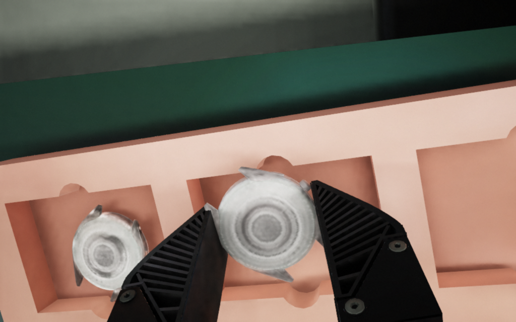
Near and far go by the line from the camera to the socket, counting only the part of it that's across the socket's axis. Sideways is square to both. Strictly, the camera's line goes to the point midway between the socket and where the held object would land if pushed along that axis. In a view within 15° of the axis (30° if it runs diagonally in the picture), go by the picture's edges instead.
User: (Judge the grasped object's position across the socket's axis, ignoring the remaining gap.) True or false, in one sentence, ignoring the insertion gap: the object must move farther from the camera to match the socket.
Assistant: True, it must move farther from the camera.

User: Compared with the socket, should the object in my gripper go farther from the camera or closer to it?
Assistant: It should go farther from the camera.

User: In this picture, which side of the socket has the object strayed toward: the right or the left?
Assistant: It has strayed toward the left.

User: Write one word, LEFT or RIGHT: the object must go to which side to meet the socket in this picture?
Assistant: RIGHT

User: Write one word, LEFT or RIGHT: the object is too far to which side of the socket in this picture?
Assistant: LEFT

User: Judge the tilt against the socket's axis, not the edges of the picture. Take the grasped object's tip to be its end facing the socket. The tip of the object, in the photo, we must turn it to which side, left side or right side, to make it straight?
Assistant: right
